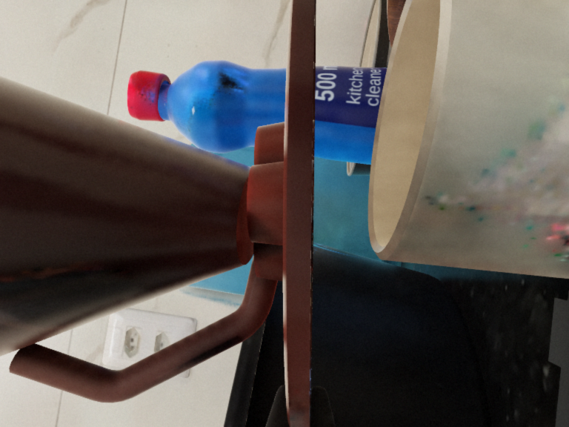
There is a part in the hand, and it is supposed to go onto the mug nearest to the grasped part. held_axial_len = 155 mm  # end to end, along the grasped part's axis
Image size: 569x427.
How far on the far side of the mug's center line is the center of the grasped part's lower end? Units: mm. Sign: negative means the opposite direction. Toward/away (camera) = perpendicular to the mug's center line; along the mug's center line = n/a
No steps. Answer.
2
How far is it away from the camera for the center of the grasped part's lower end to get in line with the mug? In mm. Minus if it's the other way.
-2
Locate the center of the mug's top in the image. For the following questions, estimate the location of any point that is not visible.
x=394, y=118
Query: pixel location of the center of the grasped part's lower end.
x=313, y=202
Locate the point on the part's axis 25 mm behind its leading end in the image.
x=235, y=201
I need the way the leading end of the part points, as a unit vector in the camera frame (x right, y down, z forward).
[1.00, 0.01, -0.07]
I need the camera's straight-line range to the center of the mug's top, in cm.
13.2 cm
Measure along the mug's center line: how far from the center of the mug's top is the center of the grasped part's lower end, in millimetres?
21 mm
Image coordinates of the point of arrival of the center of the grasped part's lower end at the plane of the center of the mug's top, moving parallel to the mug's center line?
x=379, y=211
